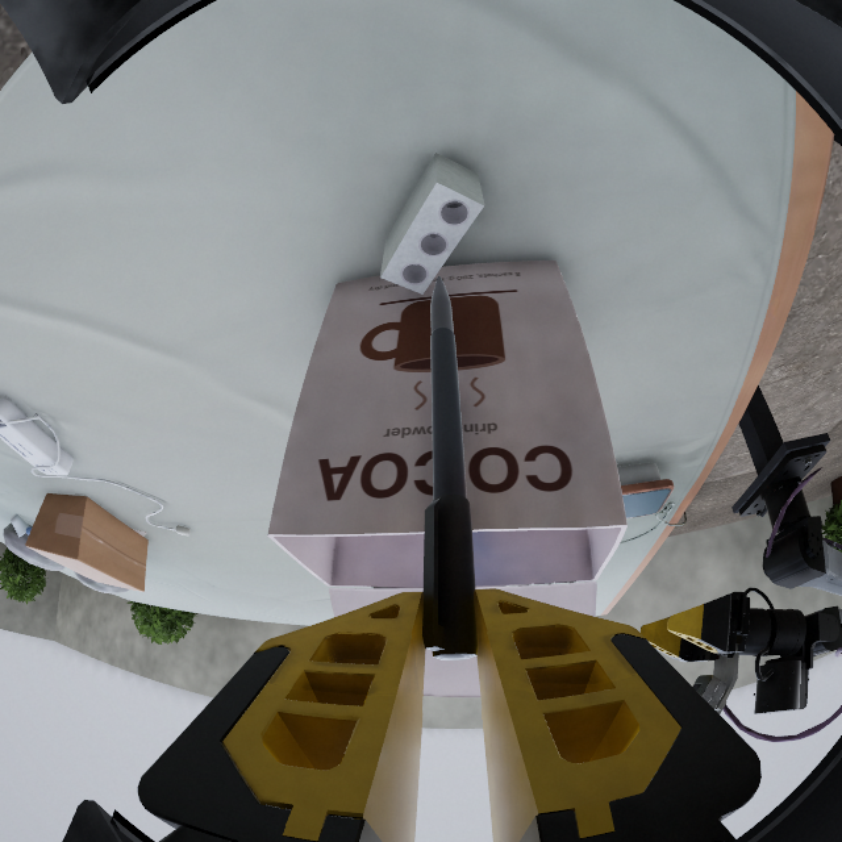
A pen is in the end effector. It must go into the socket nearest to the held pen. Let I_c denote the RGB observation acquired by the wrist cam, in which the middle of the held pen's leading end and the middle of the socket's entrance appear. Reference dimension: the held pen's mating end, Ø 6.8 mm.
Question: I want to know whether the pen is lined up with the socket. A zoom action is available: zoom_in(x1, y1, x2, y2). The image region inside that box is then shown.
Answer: zoom_in(370, 190, 510, 330)
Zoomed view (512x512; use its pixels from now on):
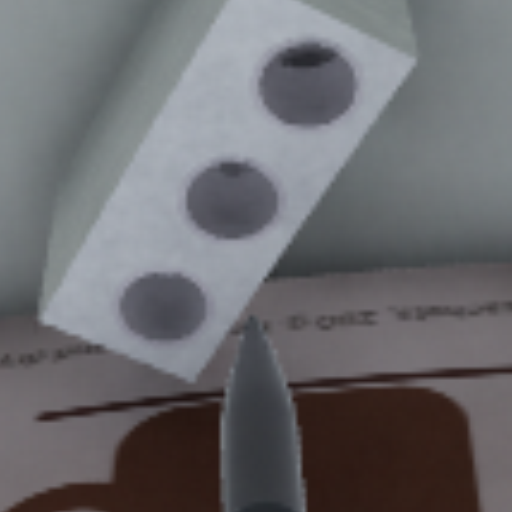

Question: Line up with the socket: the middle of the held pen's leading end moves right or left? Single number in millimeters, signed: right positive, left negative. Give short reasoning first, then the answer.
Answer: Leading end at [252, 316], socket at [231, 201]
Gap along the axis ≈ 21.7 mm
Pushed straight in, it lands at [251, 219]
Its miss has a component of 19.5 px right
Scale that way ≈ 7.8 px/mm
Offset = 19.5 / 7.8 = 2.5 mm
Answer: -2.5

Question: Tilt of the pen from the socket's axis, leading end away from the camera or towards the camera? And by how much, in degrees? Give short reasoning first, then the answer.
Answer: If it were straight, the pen would be seen about 36° from end-on
It's seen about 31° from end-on
Its back end leans 36 - 31 = 5° towards the camera, so its leading end points away from the camera
Answer: Away, 5°

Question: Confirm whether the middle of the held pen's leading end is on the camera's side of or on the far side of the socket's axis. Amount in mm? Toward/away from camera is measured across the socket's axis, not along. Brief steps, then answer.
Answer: Leading end at [252, 316], socket at [231, 201]
Gap along the axis ≈ 21.7 mm
Pushed straight in, it lands at [251, 219]
Its miss has a component of 18.1 px away from the camera
Scale that way ≈ 6.41 px/mm
Offset = 18.1 / 6.41 = 2.8 mm
Answer: Far side, 2.8 mm

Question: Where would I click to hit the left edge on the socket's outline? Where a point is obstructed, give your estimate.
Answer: [185, 201]

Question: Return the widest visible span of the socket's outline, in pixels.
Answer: 93 px

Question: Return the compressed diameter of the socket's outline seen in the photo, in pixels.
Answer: 76 px

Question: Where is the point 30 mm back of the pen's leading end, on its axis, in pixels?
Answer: [260, 465]

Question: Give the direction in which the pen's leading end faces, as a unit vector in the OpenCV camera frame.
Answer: [0.01, -0.77, 0.64]

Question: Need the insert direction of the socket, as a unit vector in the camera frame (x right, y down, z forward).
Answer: [0.02, -0.83, 0.56]

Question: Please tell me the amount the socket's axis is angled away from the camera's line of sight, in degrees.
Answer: 32°

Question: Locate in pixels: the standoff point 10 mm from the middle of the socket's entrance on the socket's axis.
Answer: [231, 243]

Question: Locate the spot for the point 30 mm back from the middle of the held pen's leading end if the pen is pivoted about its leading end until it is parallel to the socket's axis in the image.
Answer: [255, 484]
